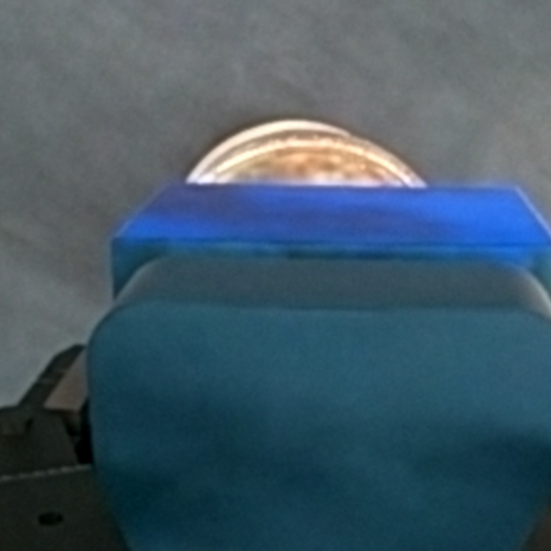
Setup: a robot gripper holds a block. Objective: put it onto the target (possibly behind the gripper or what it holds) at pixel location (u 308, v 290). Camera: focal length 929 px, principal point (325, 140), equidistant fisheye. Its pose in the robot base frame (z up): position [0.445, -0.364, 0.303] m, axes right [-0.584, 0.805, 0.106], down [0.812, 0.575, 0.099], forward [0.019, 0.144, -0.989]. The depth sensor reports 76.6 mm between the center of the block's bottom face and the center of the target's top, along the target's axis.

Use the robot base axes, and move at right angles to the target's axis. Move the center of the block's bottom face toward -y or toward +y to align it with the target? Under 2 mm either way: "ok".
+y

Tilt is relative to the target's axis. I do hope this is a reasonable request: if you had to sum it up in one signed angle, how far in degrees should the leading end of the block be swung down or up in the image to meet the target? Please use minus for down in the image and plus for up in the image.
-4°

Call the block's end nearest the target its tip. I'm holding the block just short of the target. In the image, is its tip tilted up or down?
Up

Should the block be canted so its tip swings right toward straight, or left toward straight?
Left

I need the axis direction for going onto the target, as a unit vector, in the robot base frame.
[0.00, 0.00, -1.00]

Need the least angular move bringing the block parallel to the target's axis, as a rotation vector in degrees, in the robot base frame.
[-4, -8, 0]

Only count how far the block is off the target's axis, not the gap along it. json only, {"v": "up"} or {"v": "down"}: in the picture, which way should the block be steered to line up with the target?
{"v": "down"}

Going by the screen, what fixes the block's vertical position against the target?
Bring it lower

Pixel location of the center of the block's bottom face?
(339, 352)

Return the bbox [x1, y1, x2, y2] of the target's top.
[151, 132, 461, 433]

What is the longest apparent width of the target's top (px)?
311 px

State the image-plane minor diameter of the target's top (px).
297 px

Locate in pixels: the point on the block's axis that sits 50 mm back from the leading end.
(330, 496)

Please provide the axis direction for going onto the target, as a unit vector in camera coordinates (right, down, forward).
[-0.11, -0.10, 0.99]

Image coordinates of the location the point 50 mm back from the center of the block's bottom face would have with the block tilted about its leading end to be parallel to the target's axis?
(385, 473)

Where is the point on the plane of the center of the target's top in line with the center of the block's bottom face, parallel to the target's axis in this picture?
(303, 258)
